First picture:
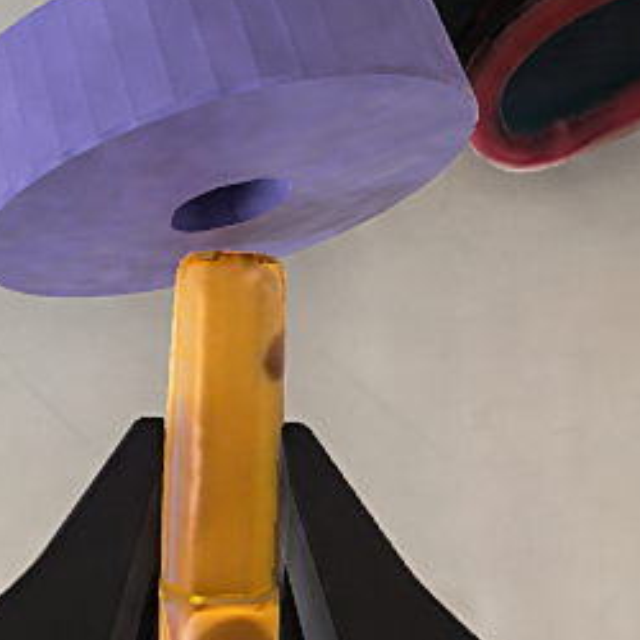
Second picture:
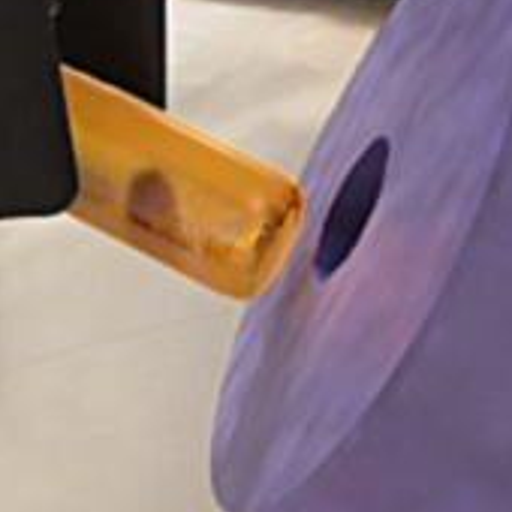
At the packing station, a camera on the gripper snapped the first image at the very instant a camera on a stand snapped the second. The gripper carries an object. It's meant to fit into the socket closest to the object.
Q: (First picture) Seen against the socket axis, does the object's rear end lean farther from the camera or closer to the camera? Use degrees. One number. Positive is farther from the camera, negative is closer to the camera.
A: +13.5
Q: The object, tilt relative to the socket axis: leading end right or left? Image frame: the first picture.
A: right
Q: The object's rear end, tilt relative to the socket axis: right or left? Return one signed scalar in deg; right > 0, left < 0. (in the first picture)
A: -19.4
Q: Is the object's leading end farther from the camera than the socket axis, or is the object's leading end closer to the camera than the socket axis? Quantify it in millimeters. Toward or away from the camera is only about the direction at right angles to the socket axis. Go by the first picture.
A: 8.4 mm farther
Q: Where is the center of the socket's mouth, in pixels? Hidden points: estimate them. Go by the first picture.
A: (230, 206)
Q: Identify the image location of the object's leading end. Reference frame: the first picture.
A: (232, 251)
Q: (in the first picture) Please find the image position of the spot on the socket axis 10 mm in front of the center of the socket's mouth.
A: (257, 294)
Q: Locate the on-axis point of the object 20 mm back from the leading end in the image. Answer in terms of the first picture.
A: (224, 433)
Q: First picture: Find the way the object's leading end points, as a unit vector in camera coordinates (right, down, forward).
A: [0.05, -0.99, 0.16]
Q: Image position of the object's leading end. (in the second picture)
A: (283, 250)
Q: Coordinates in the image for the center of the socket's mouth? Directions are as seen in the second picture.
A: (349, 209)
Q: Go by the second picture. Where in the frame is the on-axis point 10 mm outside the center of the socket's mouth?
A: (243, 158)
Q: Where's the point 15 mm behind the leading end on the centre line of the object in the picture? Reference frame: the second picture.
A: (145, 179)
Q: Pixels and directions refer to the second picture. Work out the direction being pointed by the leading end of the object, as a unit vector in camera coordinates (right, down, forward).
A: [0.79, 0.47, -0.39]
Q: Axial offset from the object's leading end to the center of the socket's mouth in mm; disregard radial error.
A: 2.5 mm
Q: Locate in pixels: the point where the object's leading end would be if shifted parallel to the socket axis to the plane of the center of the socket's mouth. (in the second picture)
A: (307, 261)
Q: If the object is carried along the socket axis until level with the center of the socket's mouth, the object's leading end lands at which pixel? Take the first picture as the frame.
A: (226, 231)
